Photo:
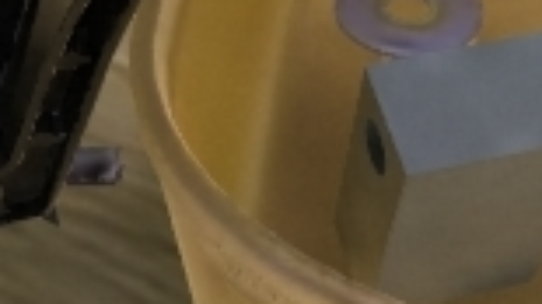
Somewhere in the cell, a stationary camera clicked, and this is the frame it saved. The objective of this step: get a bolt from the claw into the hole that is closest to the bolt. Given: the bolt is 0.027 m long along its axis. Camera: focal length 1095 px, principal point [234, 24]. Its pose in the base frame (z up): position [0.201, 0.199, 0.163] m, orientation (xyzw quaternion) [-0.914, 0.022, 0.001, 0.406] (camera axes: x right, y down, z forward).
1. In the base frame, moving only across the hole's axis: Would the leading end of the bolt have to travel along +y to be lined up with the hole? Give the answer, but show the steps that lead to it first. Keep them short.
Move down in the image ≈ 4.3 mm, along [0.15, -0.75, -0.65]
Move farther from the camera ≈ -1.2 mm, along [-0.13, 0.63, -0.76]
y: 4.3 × -0.75 + -1.2 × 0.63 = -4.0 mm
So: No

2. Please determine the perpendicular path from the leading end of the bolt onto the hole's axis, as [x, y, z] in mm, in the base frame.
[0.8, -4.0, -1.9]

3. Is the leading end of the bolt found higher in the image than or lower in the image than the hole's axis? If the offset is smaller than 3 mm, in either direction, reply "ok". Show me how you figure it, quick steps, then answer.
Leading end at [122, 165], hole at [375, 146]
Gap along the axis ≈ 36.1 mm
Pushed straight in, it lands at [366, 118]
Its miss has a component of 29.9 px up in the image
Scale that way ≈ 6.93 px/mm
Offset = 29.9 / 6.93 = 4.3 mm
So: Higher

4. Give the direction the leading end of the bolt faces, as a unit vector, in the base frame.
[0.96, 0.19, -0.21]

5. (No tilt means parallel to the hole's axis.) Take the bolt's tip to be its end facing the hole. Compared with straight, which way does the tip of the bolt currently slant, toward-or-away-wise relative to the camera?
Away from the camera

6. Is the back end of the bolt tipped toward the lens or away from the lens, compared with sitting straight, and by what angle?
Toward the lens, 9°
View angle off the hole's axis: 75°
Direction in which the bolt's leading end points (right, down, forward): [0.95, -0.01, 0.30]
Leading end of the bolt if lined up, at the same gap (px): [128, 196]
